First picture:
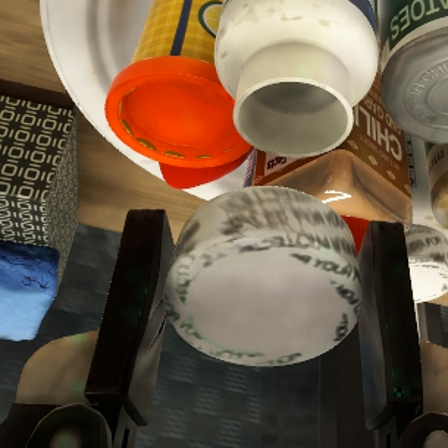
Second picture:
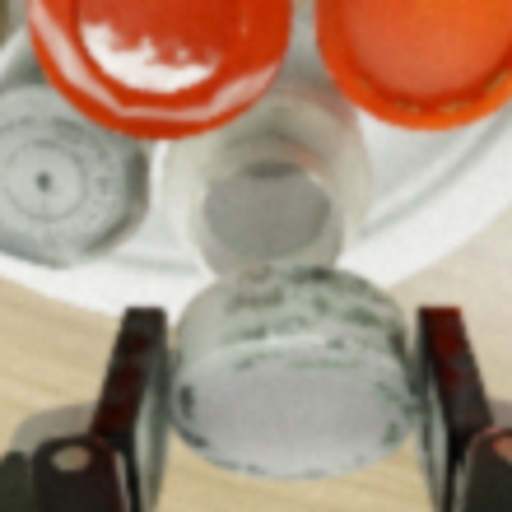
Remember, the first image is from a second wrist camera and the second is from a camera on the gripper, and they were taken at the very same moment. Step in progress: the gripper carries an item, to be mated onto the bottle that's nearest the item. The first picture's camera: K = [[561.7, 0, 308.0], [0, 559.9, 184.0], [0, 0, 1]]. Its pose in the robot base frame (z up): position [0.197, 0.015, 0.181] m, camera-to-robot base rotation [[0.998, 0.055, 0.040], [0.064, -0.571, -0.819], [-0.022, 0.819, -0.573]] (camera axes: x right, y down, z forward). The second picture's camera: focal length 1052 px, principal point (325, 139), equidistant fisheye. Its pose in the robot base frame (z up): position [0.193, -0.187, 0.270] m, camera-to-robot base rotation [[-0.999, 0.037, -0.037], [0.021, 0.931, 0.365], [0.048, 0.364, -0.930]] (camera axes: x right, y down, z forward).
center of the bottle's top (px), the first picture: (293, 121)
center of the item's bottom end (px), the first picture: (267, 250)
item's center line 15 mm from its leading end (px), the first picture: (264, 301)
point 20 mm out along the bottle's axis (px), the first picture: (290, 184)
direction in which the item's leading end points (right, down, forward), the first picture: [-0.02, -0.59, 0.81]
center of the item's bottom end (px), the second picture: (291, 333)
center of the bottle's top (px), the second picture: (266, 233)
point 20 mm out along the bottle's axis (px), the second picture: (266, 282)
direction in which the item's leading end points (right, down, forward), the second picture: [-0.04, -0.65, 0.76]
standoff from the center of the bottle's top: 38.1 mm
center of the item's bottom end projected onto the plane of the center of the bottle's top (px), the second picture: (287, 231)
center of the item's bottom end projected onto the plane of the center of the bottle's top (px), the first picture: (277, 120)
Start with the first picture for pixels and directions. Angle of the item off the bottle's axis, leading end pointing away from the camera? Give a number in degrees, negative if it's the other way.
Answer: +19
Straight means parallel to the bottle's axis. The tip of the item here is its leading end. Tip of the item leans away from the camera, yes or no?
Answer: Yes
